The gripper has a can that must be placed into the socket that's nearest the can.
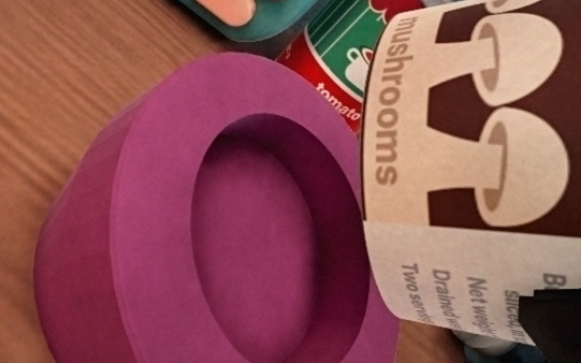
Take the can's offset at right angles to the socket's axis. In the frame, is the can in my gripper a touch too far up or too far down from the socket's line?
up
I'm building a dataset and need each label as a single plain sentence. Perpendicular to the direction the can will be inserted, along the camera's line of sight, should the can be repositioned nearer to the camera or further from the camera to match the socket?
It should be repositioned nearer to the camera.
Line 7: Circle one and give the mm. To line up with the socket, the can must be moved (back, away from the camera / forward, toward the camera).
Forward, toward the camera, 6 mm
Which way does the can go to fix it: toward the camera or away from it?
Toward the camera, 6 mm.
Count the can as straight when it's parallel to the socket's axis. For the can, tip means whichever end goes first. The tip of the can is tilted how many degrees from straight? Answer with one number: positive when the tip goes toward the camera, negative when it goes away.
+10°
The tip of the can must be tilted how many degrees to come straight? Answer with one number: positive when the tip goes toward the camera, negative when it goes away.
-10°
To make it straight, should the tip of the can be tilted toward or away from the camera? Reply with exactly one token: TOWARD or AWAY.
AWAY
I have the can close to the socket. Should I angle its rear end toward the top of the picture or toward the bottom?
Top
